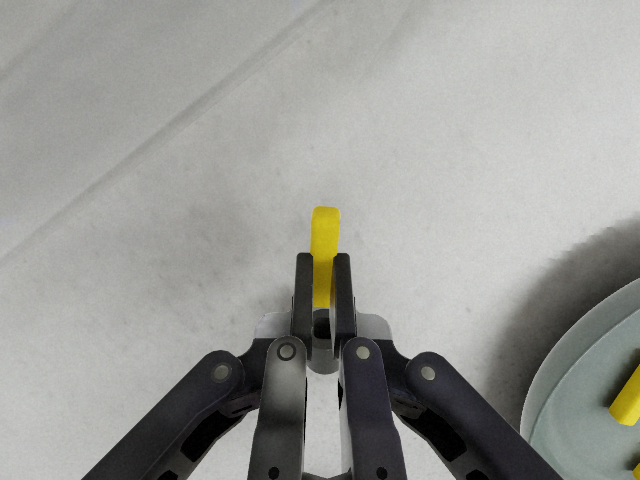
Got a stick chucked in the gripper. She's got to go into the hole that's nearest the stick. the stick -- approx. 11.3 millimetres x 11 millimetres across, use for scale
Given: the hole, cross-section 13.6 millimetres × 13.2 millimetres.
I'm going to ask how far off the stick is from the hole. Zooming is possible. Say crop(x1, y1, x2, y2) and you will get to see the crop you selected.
crop(240, 240, 410, 410)
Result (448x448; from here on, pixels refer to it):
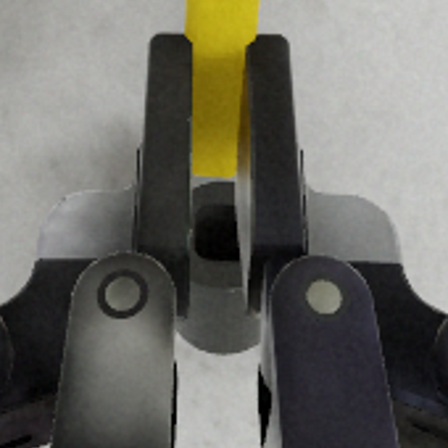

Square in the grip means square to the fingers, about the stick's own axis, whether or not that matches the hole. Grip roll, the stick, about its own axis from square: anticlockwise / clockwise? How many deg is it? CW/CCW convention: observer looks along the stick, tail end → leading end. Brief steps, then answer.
Across its leading end, its midline runs from [185, 156] to [241, 160]
Square in the fingers, that would run from [185, 157] to [241, 158]
So it's rolled about 4° clockwise
=> 4 degrees clockwise

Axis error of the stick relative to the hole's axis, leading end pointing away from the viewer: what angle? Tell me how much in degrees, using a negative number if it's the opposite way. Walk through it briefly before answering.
Leading end at [213, 158]
30 mm back along its center line: [220, 41]
If it were straight, that would be at [216, 39]
The difference has a component of 1.7 px toward the viewer
At about 4.38 px/mm, that's 1.7 / 4.38 = 0.4 mm
Its tail end leans asin(0.4 / 30) = 1° that way, so its leading end points away from the viewer
=> 1

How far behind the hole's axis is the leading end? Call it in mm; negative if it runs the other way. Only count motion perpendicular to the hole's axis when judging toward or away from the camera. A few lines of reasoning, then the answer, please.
Leading end at [213, 158], hole at [226, 231]
Gap along the axis ≈ 28.6 mm
Pushed straight in, it lands at [211, 245]
Its miss has a component of 14.3 px toward the viewer
Scale that way ≈ 4.23 px/mm
Offset = 14.3 / 4.23 = 3.4 mm
=> -3.4
